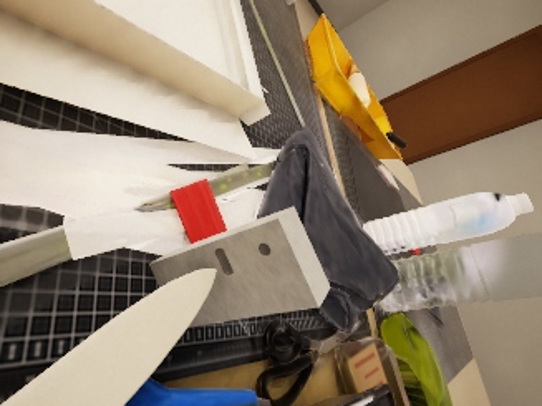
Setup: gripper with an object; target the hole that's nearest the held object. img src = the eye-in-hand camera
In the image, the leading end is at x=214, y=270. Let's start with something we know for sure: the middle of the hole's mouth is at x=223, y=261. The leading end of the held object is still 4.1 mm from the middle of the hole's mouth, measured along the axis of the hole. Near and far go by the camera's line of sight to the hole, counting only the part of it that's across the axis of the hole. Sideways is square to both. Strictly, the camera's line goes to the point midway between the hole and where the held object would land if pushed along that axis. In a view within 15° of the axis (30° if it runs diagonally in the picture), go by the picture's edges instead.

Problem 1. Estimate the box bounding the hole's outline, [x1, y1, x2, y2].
[214, 248, 233, 275]
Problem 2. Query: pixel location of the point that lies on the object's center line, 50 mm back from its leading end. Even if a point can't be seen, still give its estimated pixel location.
x=152, y=327
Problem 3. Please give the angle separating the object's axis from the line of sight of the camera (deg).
41°
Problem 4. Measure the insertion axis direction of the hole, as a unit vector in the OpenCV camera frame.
[0.50, -0.24, 0.83]
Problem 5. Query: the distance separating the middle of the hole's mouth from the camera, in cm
17.7 cm
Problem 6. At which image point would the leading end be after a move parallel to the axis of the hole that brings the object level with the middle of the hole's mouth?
x=218, y=266
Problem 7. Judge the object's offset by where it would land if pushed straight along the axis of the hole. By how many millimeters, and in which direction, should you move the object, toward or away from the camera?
5.3 mm toward the camera
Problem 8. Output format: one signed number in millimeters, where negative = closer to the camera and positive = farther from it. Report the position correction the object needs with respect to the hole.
-5.3
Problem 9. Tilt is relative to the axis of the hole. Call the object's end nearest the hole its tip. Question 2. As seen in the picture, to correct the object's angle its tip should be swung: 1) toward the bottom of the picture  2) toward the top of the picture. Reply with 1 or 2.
1
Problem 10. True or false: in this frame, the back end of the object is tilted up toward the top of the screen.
False
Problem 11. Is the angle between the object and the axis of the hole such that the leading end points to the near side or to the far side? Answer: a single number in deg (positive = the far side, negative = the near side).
+4
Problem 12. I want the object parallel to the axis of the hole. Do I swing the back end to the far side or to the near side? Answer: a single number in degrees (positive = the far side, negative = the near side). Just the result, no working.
+4
